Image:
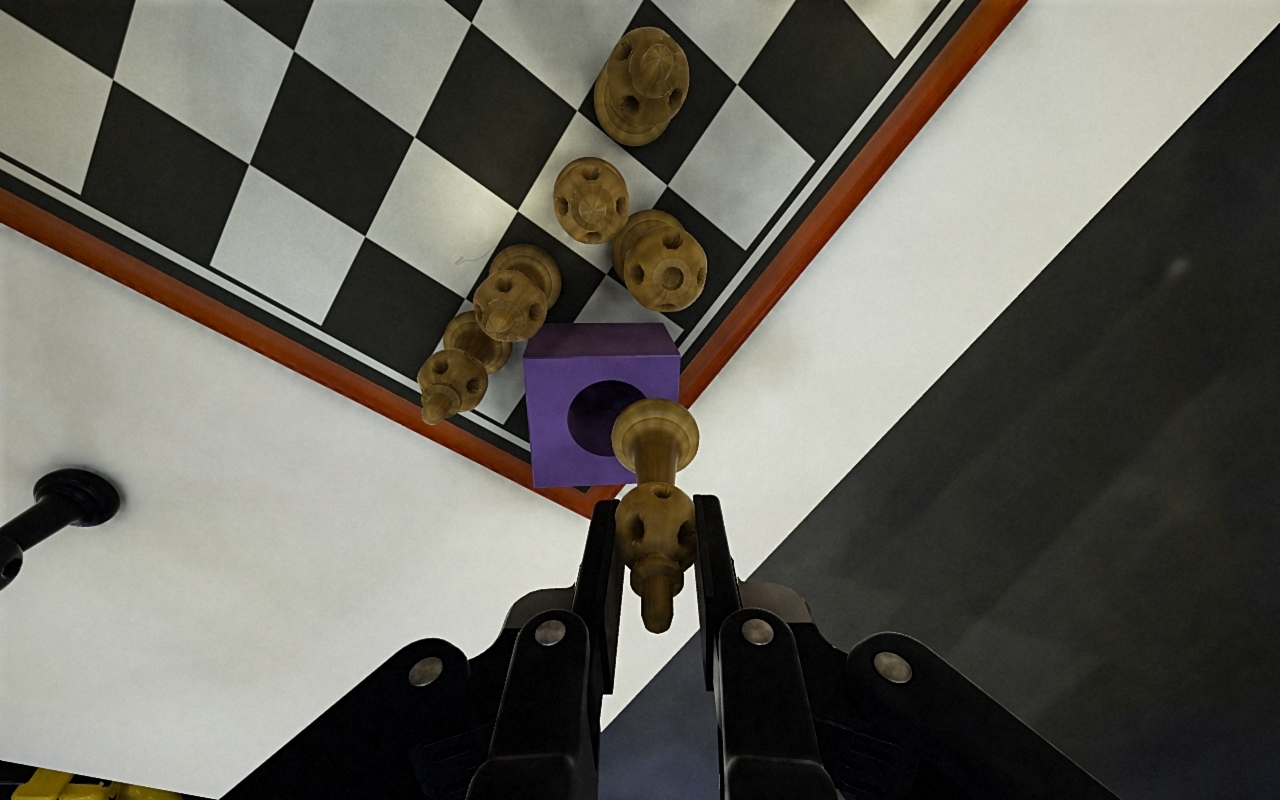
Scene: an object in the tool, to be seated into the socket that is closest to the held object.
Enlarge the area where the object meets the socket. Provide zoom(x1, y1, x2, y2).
zoom(450, 260, 830, 640)
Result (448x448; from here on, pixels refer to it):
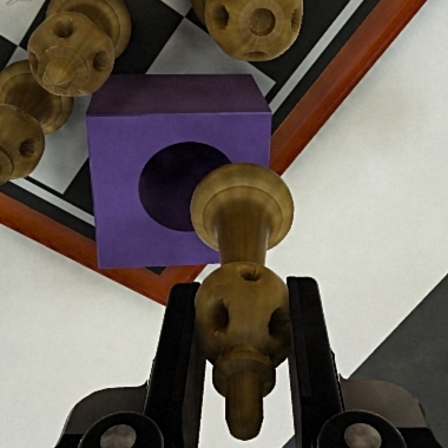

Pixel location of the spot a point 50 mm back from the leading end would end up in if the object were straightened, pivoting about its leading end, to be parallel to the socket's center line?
(277, 331)

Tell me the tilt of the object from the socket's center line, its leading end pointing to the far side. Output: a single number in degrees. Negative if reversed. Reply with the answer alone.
-3

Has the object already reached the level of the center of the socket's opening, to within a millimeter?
No

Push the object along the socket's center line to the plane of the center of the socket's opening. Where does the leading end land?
(233, 173)

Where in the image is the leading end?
(242, 204)

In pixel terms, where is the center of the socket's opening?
(189, 188)

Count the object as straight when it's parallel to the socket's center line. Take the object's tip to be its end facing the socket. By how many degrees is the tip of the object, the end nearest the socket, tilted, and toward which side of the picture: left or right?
8° to the right

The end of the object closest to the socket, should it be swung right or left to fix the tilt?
It should be swung left.

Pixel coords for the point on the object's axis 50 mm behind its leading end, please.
(243, 347)

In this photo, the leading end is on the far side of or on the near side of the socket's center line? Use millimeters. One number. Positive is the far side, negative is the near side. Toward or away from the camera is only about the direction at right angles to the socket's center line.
-2.2

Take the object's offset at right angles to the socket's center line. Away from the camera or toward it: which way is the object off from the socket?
toward

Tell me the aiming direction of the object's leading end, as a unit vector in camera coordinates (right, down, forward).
[0.02, -0.48, 0.87]
